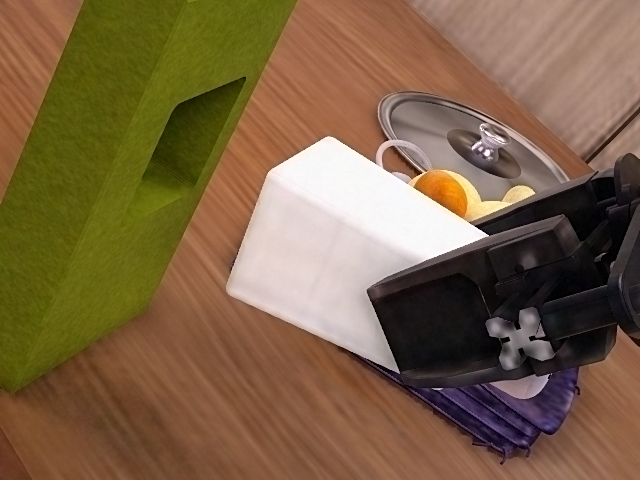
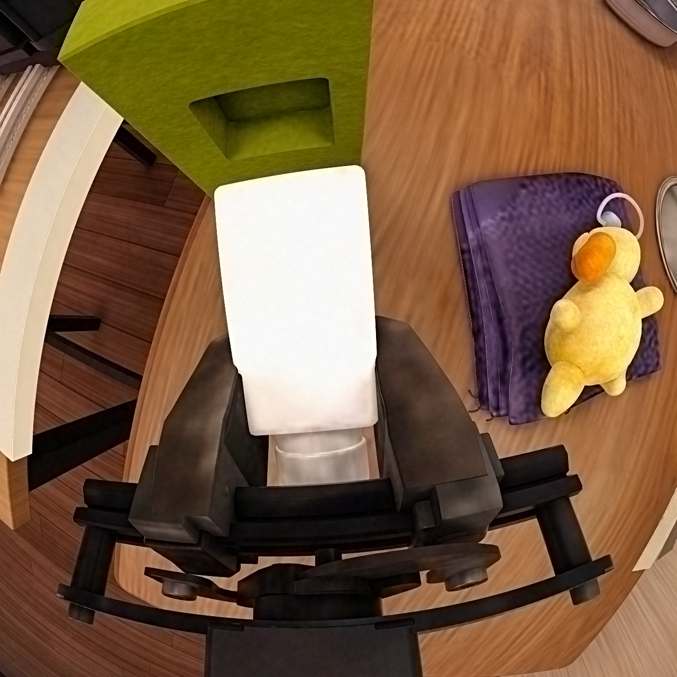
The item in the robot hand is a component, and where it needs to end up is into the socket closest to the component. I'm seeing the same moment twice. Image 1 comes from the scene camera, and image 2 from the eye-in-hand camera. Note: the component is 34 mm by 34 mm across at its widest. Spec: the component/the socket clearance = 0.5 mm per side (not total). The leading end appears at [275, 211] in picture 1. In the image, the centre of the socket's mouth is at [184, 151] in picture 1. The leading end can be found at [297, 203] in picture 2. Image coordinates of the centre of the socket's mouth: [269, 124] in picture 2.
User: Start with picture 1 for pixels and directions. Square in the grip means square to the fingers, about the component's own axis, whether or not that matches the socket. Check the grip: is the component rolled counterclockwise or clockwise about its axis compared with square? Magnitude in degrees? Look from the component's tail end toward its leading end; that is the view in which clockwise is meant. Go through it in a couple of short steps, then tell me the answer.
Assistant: Across its leading end, its midline runs from [253, 270] to [299, 149]
Square in the fingers, that would run from [252, 271] to [300, 148]
So it's rolled about 2° counterclockwise
Answer: 2° counterclockwise

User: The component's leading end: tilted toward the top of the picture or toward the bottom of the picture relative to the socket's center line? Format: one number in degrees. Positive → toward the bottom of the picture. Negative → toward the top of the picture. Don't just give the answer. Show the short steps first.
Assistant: Leading end at [275, 211]
30 mm back along its center line: [385, 271]
If it were straight, that would be at [379, 283]
The difference has a component of 13.4 px toward the top of the picture
At about 4.34 px/mm, that's 13.4 / 4.34 = 3.1 mm
Its tail end leans asin(3.1 / 30) = 6° that way, so its leading end points toward the bottom of the picture
Answer: 6

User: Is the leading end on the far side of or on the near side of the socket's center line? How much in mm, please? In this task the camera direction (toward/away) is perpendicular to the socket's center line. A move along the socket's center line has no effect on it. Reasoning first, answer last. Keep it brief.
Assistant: Picture 1: leading end at [275, 211], socket at [184, 151]
Picture 2: leading end at [297, 203], socket at [269, 124]
Let g be the gap along the axis, d the offset away from picture 1's camera, and s the offset downward in picture 1
s ≈ -0.6 mm
In picture 1 it looks 25.5 mm out along the axis: 0.95 g + 0.31 d = 25.5
In picture 2 it looks 6.3 mm across the axis (right is positive): 0.95 d - 0.3 s = 6.3
Solving: g = 24.7 mm, d = 6.4 mm
Answer: 6.4 mm to the far side

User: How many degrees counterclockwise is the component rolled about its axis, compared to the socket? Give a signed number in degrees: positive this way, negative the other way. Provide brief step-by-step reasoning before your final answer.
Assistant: Across its leading end, its midline runs from [253, 270] to [299, 149]
Matched to the socket, that would run from [253, 270] to [299, 149]
So it's rolled about 0°
Answer: 0

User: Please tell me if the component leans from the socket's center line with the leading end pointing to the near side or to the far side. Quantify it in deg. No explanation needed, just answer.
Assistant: 2° to the far side

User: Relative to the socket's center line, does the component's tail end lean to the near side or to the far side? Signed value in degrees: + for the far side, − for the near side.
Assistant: -2
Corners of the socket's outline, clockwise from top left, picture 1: [175, 104], [248, 74], [192, 191], [117, 230]
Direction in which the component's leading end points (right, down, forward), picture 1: [-0.85, -0.46, 0.24]
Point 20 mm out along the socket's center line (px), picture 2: [271, 186]
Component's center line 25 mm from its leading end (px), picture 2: [304, 296]
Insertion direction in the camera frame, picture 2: [-0.09, -1.00, -0.03]
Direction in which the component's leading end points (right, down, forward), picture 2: [-0.10, -0.99, 0.08]
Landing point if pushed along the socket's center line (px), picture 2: [291, 125]
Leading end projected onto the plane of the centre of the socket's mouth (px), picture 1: [192, 153]
